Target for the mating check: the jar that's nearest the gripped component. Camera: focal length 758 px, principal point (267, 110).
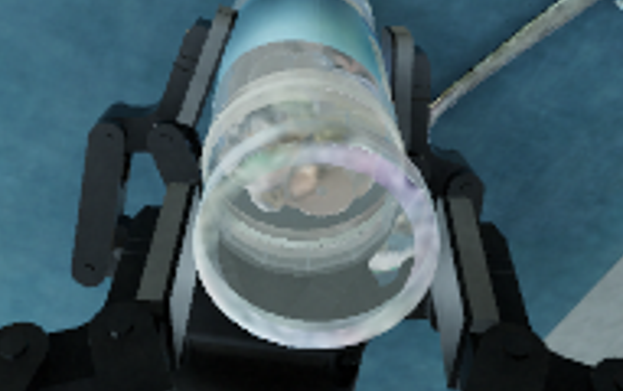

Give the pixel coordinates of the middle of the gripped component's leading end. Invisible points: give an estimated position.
(315, 226)

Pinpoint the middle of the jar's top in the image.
(306, 199)

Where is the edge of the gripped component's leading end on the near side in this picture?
(314, 119)

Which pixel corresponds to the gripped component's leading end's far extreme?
(316, 321)

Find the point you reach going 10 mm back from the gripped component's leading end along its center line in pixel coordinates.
(315, 250)

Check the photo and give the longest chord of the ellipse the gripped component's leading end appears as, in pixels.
234 px

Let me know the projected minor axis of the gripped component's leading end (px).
201 px

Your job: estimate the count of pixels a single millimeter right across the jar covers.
3.9

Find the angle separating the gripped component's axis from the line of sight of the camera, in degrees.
31.4 deg

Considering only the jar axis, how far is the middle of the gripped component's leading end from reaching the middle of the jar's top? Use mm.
14.3 mm

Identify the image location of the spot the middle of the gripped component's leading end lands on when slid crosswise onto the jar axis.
(306, 235)

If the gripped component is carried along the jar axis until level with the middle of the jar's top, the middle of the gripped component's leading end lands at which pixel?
(314, 190)

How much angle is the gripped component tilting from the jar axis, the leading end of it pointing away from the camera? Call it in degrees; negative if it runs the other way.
8.1

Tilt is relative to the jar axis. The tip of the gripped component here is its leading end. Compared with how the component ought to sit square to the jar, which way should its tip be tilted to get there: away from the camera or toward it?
Toward it
